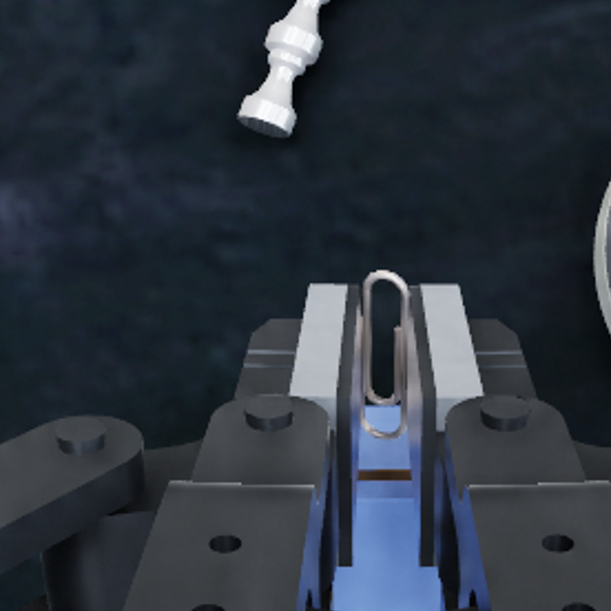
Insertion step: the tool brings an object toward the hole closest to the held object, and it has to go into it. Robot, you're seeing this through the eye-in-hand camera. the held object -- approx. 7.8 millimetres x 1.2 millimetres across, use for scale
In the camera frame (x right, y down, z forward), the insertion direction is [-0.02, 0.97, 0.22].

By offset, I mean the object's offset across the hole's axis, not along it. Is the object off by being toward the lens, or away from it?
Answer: Toward the lens, 3.3 mm.

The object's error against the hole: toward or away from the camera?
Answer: Toward

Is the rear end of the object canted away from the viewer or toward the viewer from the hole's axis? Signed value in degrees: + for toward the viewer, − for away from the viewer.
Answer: +10

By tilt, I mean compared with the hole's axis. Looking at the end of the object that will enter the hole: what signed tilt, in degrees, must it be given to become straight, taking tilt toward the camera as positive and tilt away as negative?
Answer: 10°

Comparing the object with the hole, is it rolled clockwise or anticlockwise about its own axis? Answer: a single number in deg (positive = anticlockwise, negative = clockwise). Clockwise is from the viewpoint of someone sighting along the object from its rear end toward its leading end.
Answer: -21

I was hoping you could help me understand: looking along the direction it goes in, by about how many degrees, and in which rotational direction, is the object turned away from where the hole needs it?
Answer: 21° clockwise

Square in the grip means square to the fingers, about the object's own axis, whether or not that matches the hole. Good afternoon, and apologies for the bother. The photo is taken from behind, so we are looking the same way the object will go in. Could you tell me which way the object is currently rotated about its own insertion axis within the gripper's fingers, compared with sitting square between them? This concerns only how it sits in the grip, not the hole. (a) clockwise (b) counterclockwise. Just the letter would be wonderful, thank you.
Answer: a

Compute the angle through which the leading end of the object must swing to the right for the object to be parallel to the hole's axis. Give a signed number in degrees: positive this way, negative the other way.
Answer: 0
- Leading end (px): (382, 439)
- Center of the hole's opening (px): (385, 475)
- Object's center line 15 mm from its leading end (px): (382, 354)
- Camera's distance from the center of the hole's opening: 17.7 cm
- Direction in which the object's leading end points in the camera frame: [-0.02, 0.92, 0.38]
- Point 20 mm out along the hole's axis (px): (385, 355)
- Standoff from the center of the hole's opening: 8.0 mm
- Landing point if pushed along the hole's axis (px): (382, 486)
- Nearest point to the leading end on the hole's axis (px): (385, 428)
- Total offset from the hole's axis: 3.3 mm
